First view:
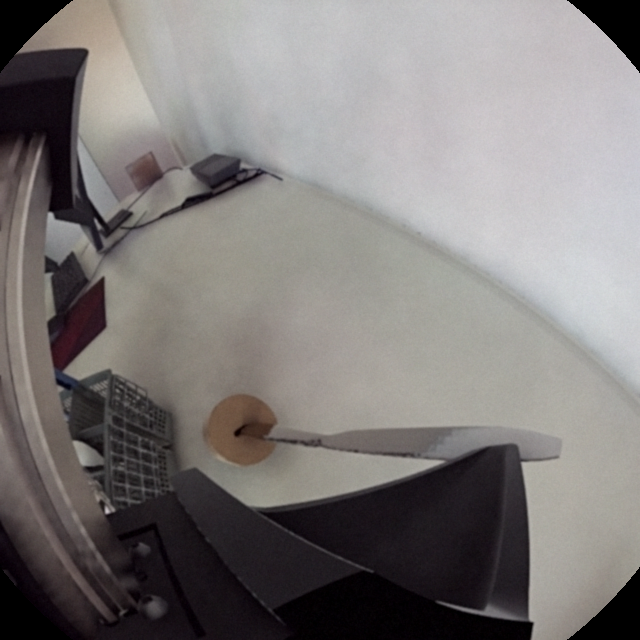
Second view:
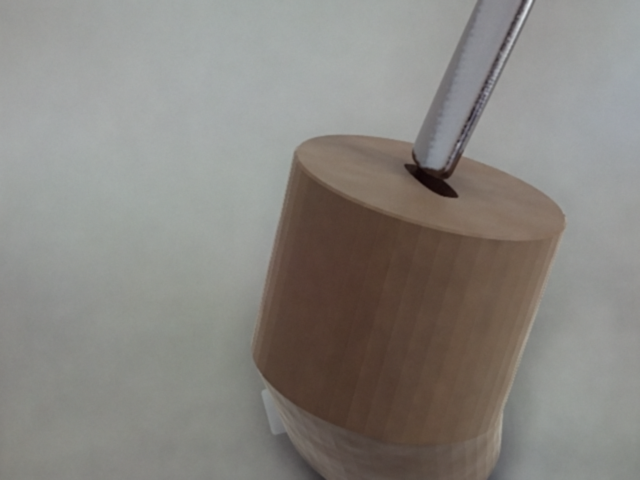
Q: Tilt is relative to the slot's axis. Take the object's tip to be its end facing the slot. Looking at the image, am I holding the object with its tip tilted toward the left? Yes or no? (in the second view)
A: Yes
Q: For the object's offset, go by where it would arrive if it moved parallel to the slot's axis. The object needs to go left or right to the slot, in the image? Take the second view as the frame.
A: Right
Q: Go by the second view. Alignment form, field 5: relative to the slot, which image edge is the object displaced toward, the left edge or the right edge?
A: Left edge
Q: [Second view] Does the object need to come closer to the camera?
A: Yes.
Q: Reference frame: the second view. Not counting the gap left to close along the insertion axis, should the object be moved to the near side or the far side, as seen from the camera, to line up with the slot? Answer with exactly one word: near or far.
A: near
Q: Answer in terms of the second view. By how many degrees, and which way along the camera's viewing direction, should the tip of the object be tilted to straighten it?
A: 5° away from the camera
